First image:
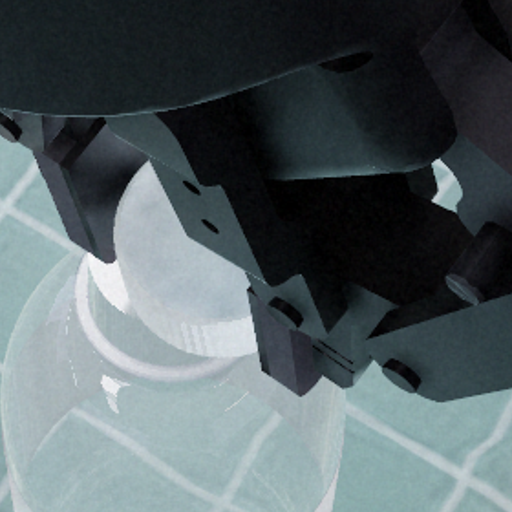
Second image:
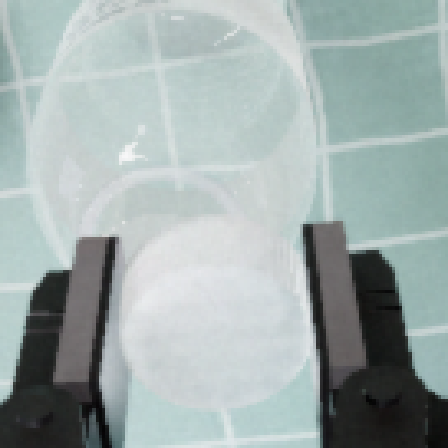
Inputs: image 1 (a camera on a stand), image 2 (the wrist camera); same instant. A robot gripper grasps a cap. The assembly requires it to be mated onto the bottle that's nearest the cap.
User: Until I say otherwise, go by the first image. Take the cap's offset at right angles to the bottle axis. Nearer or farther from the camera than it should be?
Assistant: nearer
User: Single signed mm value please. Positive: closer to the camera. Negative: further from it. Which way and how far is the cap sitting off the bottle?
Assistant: 5
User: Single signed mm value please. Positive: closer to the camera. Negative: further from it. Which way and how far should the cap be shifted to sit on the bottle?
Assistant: -5
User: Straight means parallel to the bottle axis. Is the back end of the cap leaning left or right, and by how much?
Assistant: Left, 5.7°
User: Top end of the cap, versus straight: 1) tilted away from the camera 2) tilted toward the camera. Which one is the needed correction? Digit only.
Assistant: 1
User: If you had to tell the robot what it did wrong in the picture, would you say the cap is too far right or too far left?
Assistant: I'd say it's too far right.
